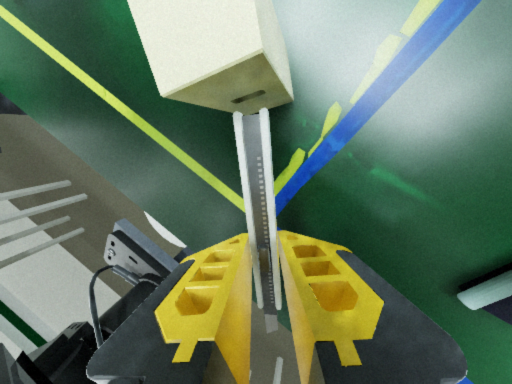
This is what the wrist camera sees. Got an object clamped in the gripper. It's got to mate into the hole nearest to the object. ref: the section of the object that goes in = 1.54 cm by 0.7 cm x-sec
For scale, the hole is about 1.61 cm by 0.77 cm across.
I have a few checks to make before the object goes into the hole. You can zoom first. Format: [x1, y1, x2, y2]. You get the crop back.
[160, 80, 340, 260]
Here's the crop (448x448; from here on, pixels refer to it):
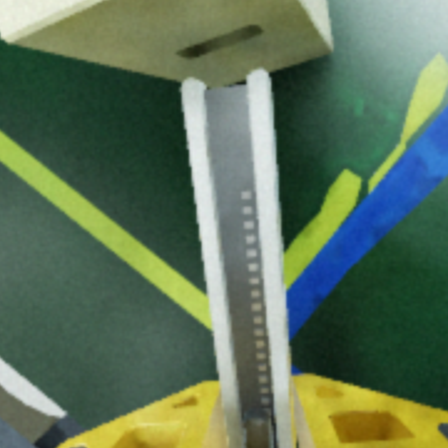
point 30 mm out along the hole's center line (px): [254, 205]
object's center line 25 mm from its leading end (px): [239, 217]
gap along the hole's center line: 0.64 cm
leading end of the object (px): [225, 75]
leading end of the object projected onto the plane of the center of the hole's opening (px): [216, 35]

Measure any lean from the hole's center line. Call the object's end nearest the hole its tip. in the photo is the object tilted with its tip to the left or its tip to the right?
right
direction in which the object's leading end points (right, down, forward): [-0.10, -0.95, -0.31]

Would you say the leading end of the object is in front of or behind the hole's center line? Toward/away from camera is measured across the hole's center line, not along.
in front

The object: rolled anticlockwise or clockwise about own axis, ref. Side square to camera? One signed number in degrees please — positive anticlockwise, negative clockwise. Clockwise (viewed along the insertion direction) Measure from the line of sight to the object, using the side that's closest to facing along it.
9

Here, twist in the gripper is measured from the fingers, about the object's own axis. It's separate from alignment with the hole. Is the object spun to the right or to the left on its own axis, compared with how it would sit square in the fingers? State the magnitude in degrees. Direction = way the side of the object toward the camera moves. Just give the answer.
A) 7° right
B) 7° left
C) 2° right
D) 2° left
B
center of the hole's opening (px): [219, 42]

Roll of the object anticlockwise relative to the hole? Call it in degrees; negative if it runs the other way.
-10
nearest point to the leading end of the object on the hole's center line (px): [227, 80]
